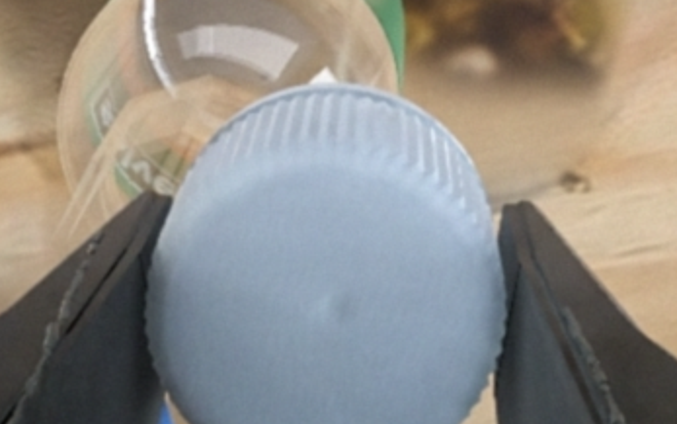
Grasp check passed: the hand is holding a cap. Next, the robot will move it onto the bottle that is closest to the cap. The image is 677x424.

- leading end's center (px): (333, 237)
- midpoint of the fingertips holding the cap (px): (334, 182)
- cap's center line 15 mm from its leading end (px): (327, 289)
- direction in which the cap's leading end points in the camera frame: [-0.01, -0.16, 0.99]
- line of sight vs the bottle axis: 25°
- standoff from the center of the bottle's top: 7 mm
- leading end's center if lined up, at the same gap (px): (166, 278)
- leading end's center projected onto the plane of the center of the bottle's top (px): (336, 211)
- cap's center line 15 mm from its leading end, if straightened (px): (324, 302)
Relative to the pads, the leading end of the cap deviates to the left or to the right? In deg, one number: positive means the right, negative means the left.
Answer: -1
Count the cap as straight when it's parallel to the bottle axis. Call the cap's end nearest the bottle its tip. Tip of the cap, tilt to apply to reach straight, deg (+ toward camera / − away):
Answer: 5°
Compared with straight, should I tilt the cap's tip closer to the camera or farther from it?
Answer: Closer to the camera.
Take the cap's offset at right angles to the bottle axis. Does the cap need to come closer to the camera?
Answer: No.
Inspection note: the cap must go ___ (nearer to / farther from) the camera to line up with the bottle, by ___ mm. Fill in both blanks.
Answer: Farther from, 9 mm
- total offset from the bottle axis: 17 mm
